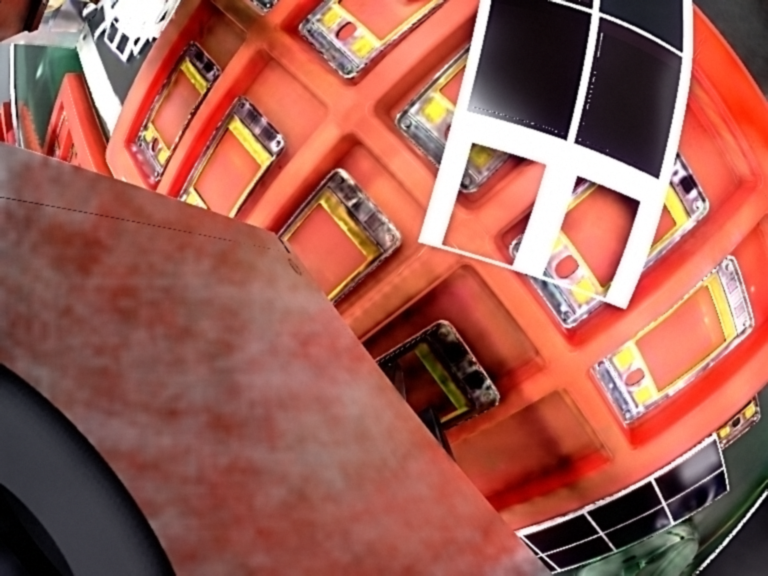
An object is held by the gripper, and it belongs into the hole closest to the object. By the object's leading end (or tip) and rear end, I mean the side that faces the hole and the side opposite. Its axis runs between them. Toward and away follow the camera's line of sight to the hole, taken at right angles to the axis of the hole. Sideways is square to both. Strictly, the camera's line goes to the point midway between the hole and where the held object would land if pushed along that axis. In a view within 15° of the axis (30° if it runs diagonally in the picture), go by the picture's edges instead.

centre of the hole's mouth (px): [405, 384]
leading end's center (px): [393, 403]
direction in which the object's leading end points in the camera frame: [0.26, -0.22, 0.94]
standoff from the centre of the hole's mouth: 6.0 mm
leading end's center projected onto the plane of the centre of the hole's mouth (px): [397, 396]
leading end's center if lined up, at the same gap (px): [402, 391]
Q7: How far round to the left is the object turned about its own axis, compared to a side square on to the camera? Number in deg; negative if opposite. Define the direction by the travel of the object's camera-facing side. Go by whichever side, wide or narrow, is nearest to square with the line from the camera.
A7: -32.5
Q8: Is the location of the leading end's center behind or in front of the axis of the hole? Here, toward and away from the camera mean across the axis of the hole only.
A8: behind
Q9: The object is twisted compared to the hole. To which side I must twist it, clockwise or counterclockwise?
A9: Counterclockwise
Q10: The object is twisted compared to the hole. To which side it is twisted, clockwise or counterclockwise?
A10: Clockwise
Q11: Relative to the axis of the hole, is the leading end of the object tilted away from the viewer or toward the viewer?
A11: away
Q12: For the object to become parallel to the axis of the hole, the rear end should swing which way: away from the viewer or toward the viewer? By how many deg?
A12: away, 4.6°
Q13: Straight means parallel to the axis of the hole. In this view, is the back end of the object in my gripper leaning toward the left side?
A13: No
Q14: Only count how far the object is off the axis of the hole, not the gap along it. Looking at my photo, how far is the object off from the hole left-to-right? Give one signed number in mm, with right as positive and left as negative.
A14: -1.0 mm
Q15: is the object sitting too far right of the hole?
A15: no
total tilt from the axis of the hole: 4.9°
